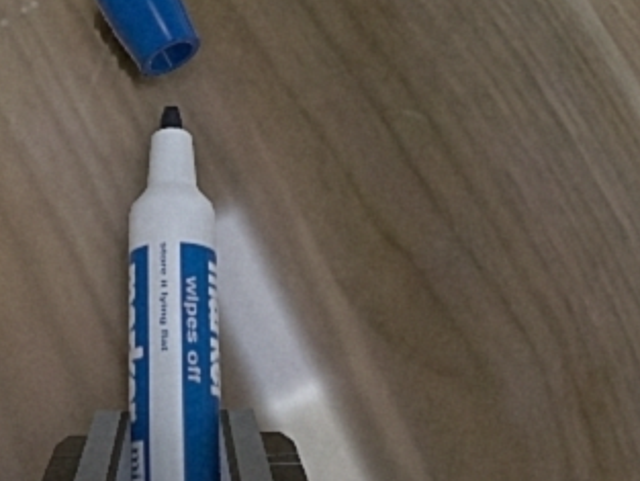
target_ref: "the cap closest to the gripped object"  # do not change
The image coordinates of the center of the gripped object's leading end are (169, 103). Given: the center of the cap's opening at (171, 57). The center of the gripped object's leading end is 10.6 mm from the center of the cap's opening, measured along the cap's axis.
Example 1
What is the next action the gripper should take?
Swing the gripped object's back end 24° to the right and 11° away from the viewer, pivoting on its leading end. Shift the gripped object 5.6 mm to the right. Then slide it straight in.
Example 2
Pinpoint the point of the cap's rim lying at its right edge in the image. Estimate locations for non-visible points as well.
(192, 46)
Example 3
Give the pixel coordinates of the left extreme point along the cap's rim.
(151, 68)
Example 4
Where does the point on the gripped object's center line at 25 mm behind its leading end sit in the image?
(169, 206)
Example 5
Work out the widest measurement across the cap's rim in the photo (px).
46
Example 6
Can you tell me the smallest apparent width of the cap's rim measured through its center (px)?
19
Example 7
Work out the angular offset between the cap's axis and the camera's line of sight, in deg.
65
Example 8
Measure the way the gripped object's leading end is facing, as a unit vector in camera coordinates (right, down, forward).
[-0.02, -0.97, 0.22]
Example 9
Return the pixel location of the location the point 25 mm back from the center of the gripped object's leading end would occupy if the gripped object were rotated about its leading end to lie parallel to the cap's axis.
(220, 198)
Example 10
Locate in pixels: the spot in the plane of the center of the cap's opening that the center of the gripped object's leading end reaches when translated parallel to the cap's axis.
(148, 66)
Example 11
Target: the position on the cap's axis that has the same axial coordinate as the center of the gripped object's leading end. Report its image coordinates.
(192, 93)
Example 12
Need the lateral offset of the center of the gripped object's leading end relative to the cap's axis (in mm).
5.8
